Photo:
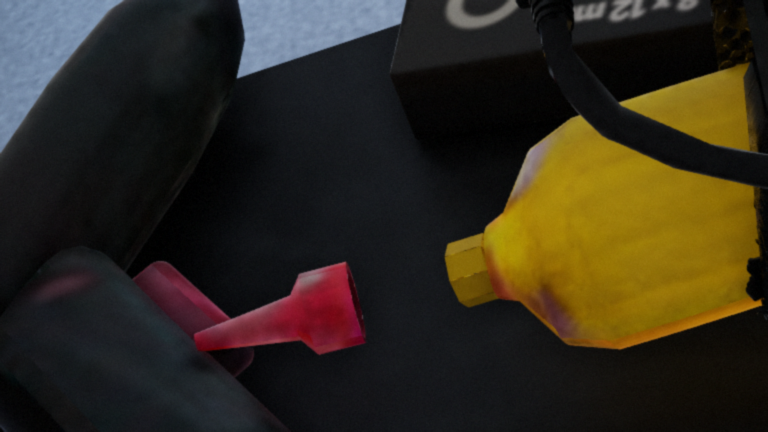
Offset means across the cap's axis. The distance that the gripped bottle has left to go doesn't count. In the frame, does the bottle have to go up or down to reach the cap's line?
It has to go down in the frame.
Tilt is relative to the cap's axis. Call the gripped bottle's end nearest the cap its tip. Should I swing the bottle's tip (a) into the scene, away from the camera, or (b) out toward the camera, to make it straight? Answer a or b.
b
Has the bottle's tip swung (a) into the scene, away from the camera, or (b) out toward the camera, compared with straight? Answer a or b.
a
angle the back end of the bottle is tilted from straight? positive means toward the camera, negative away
+15°
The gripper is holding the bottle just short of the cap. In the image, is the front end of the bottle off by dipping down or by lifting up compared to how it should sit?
down
